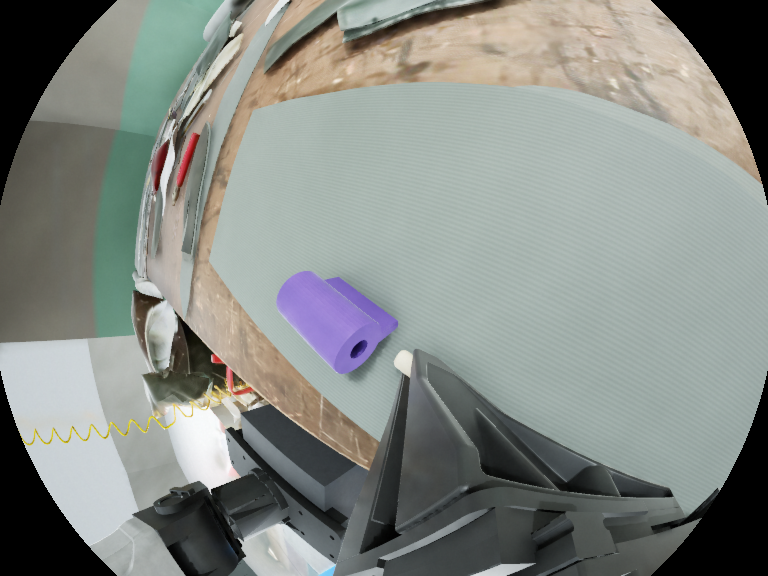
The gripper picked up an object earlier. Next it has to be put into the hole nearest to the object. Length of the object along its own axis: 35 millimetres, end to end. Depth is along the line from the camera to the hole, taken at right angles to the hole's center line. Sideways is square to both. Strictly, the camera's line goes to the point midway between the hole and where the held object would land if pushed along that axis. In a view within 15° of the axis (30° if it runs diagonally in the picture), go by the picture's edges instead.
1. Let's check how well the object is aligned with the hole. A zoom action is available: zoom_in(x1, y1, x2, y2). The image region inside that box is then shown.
zoom_in(350, 290, 450, 390)
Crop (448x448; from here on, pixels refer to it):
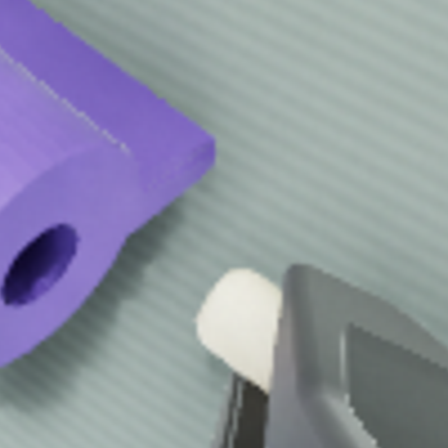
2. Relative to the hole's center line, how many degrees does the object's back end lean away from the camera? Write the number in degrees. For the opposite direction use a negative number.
0.7
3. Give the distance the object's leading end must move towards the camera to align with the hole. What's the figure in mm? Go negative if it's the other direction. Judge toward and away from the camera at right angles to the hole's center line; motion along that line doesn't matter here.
5.2
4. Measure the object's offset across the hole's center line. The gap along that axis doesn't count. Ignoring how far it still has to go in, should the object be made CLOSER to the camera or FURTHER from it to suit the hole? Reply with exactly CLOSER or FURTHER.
CLOSER
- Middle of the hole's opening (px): (40, 266)
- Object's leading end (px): (215, 295)
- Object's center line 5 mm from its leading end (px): (257, 327)
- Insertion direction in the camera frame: [-0.72, -0.49, 0.49]
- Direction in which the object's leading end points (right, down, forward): [-0.73, -0.49, 0.47]
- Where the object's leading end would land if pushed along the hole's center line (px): (114, 214)
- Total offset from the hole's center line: 9.7 mm
